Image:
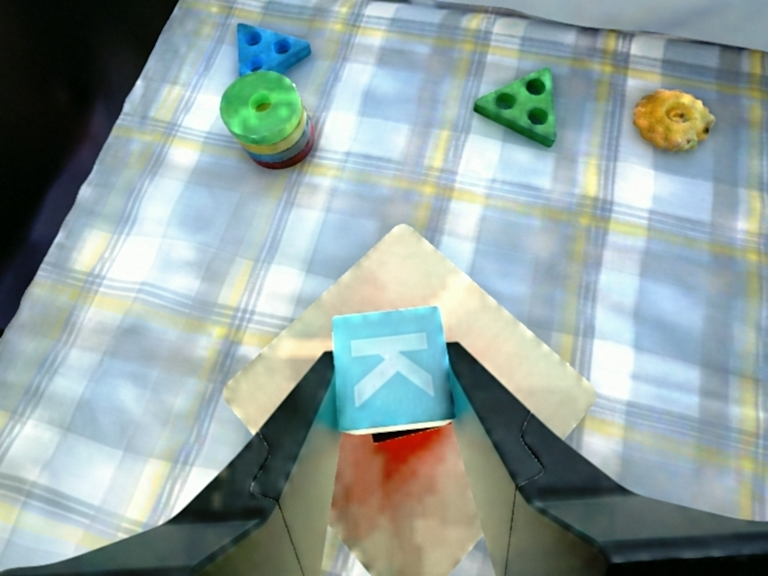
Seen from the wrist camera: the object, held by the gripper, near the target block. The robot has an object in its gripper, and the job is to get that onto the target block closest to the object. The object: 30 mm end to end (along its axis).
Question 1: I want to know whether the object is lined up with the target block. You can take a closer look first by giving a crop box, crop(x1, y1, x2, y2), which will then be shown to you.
crop(260, 270, 520, 530)
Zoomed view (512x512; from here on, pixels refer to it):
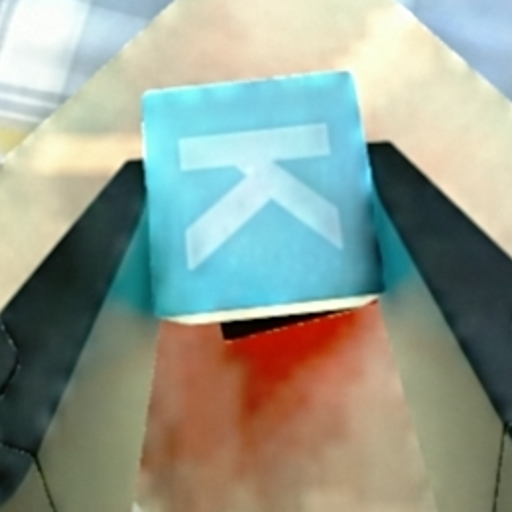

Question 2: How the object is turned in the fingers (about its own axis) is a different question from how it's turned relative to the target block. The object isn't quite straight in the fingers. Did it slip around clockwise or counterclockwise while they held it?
It slipped around counterclockwise, 2 degrees.

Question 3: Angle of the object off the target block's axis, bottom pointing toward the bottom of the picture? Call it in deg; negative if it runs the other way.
3

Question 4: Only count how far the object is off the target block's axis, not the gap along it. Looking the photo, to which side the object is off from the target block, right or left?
Left

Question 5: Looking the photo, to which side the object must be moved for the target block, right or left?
Right

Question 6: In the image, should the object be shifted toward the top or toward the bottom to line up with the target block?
Toward the bottom

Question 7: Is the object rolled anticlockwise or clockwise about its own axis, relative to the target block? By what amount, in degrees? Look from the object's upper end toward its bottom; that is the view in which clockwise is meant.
Clockwise, 8°
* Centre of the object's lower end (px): (265, 220)
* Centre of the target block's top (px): (289, 231)
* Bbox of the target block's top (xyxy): [183, 124, 401, 345]
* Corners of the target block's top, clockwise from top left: (183, 166), (350, 124), (401, 299), (222, 345)
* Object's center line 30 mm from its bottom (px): (258, 187)
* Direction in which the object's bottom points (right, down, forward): [0.05, 0.35, 0.93]
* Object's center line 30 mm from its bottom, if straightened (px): (261, 201)
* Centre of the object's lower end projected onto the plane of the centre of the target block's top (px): (265, 222)
